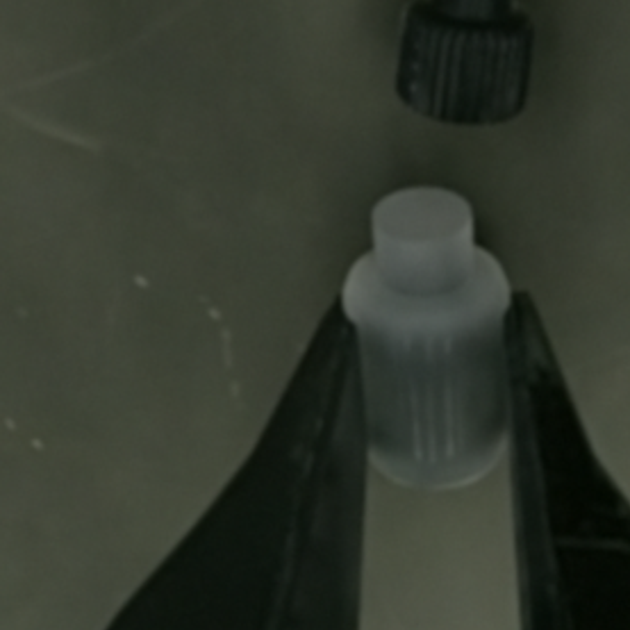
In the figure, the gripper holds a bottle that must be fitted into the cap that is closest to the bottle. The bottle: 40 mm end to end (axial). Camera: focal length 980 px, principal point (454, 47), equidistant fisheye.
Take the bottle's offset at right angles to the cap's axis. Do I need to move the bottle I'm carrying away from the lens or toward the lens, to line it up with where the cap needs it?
I need to move it away from the lens.
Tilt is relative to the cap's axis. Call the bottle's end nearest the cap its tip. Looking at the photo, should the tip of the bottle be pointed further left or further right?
It should be pointed further right.
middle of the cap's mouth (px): (460, 97)
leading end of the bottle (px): (421, 213)
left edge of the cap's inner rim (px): (406, 91)
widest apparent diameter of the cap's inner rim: 106 px
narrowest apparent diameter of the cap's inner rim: 47 px
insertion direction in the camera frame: [0.11, -0.91, -0.39]
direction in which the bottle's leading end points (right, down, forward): [-0.03, -0.91, -0.40]
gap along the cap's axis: 12.5 mm
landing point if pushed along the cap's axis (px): (432, 121)
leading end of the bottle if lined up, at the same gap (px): (449, 186)
